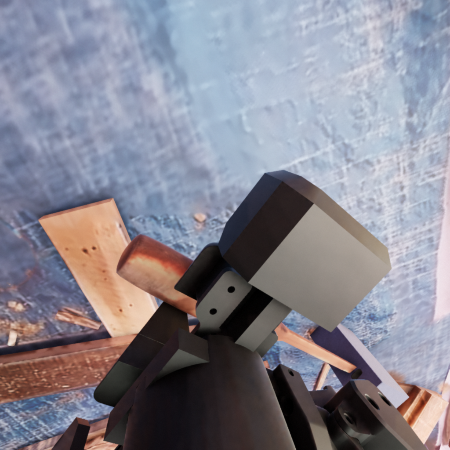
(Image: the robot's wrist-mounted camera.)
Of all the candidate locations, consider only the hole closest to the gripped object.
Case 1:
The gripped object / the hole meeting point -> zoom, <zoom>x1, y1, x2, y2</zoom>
<zoom>310, 320, 410, 420</zoom>
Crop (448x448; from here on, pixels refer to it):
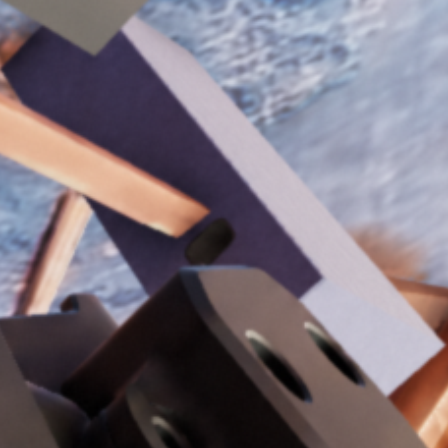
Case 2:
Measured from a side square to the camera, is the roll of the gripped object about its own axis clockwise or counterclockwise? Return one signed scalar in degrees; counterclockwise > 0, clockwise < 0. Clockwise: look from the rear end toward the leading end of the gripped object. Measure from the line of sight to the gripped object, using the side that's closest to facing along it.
-31.9
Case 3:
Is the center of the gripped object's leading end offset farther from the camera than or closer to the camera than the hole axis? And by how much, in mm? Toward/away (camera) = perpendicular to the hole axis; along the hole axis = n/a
3.4 mm farther
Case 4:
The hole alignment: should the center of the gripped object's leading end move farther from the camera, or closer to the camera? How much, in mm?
3.4 mm closer
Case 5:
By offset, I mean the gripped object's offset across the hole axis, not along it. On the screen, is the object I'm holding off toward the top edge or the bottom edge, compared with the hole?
top
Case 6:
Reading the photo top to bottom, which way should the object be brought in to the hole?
Toward the bottom
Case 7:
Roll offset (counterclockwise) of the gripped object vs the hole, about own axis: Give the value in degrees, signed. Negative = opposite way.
-5.0
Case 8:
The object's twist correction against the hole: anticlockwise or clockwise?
The twist correction is anticlockwise.
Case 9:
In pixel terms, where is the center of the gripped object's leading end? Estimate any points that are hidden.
x=192, y=223
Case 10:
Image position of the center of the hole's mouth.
x=209, y=243
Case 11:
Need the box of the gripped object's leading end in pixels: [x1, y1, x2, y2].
[175, 208, 210, 238]
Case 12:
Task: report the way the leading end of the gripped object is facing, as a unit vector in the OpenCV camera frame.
[0.77, 0.53, 0.37]
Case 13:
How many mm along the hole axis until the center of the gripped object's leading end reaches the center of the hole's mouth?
2.7 mm
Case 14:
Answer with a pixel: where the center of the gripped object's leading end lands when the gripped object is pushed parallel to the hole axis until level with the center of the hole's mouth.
x=199, y=227
